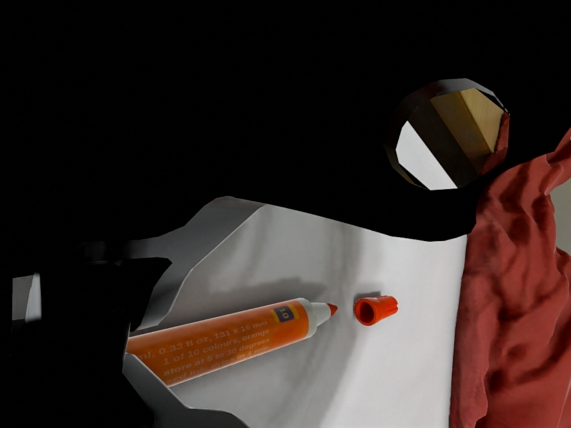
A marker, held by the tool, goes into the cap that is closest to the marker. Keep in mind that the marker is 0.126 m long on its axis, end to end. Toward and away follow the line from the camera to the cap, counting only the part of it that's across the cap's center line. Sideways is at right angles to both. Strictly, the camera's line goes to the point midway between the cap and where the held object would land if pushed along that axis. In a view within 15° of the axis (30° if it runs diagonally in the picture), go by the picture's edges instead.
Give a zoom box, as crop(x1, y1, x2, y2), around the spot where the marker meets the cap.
crop(300, 240, 420, 360)
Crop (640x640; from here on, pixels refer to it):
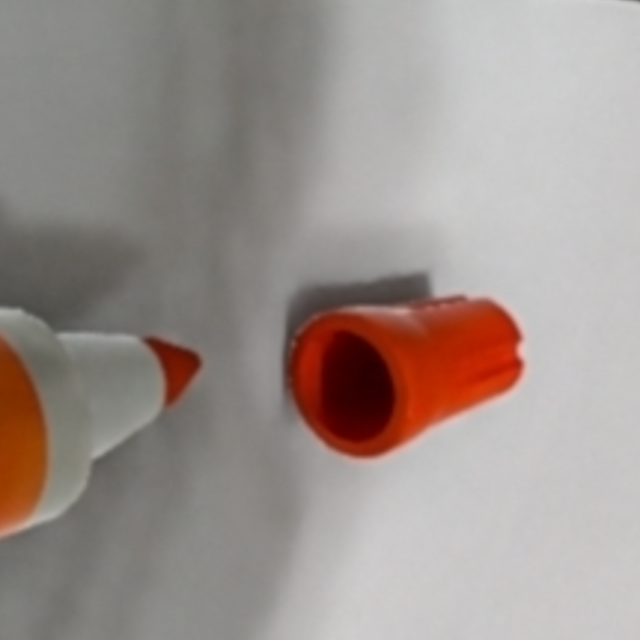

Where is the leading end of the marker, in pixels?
(198, 360)

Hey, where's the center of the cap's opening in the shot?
(346, 385)

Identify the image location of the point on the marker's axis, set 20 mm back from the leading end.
(38, 406)

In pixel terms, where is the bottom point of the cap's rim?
(365, 441)

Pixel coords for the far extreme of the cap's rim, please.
(304, 396)

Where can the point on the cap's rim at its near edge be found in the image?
(390, 373)

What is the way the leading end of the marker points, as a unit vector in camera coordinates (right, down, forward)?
[0.77, 0.02, 0.64]

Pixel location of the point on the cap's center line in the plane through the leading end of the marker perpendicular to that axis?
(175, 438)

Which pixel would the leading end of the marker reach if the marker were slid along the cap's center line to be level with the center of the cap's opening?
(368, 316)

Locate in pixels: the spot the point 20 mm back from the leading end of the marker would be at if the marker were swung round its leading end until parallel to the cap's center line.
(44, 399)

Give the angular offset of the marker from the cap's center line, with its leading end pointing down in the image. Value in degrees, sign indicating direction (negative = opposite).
-1

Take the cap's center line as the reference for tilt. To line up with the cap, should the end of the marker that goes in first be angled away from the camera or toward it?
away

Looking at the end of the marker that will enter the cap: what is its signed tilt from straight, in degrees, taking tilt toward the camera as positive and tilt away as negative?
3°

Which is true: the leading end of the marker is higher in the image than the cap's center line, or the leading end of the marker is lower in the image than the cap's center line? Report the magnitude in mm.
higher, 6 mm

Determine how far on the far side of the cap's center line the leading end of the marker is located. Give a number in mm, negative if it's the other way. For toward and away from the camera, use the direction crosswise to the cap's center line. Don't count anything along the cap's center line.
-5

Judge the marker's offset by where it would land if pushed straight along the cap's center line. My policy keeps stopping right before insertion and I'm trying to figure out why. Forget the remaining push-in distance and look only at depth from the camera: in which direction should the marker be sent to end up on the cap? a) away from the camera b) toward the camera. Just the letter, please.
a
